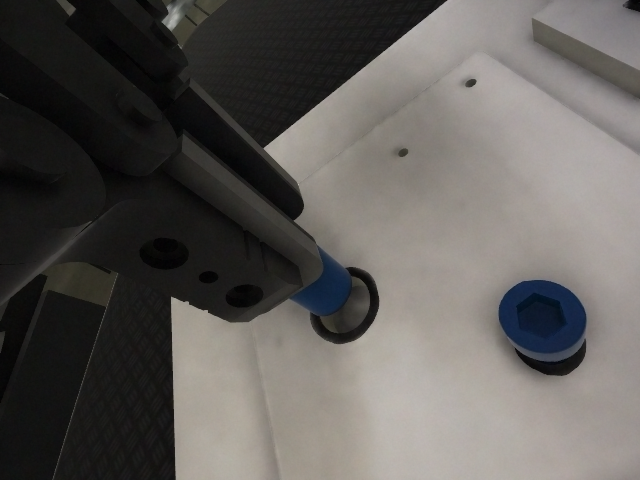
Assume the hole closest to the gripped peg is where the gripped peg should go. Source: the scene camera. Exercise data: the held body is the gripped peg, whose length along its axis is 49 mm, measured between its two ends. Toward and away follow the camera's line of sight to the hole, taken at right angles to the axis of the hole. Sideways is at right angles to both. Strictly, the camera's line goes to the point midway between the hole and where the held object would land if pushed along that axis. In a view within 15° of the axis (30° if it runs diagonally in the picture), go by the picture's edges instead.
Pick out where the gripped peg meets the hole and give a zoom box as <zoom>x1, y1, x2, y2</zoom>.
<zoom>290, 260, 410, 380</zoom>
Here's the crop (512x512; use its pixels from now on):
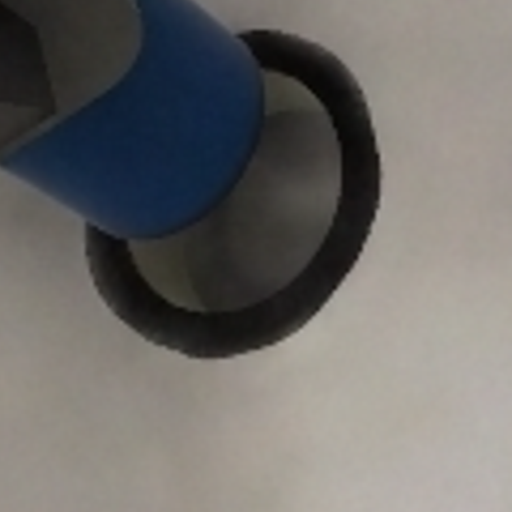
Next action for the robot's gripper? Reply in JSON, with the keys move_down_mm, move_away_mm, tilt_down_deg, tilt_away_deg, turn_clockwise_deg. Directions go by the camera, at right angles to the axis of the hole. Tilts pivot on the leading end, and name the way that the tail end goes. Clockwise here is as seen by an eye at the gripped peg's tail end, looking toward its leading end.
{"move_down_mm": 1.0, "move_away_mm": -3.1, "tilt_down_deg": 2, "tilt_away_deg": -6, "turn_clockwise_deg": 0}
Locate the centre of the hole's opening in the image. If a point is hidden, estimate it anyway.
[225, 185]
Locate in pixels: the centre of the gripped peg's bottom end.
[168, 131]
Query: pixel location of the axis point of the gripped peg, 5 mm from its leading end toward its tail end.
[125, 100]
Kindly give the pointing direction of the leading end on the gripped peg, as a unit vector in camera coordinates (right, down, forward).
[0.57, 0.49, 0.66]
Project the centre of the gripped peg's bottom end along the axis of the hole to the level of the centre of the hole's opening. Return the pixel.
[200, 152]
